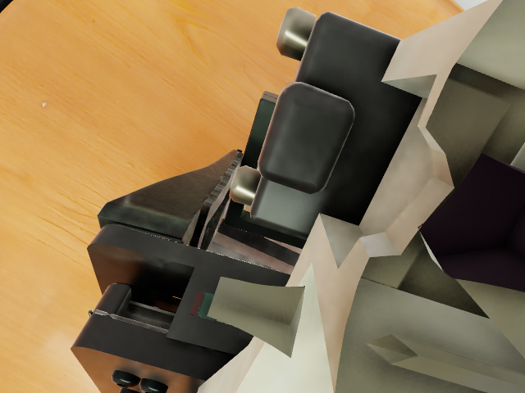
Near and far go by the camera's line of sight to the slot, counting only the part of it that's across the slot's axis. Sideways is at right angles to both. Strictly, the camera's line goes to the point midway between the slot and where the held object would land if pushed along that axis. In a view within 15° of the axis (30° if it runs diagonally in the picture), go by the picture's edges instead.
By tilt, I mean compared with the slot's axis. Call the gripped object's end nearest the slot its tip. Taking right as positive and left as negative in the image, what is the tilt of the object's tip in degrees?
5°
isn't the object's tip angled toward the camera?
no
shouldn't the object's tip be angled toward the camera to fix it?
yes
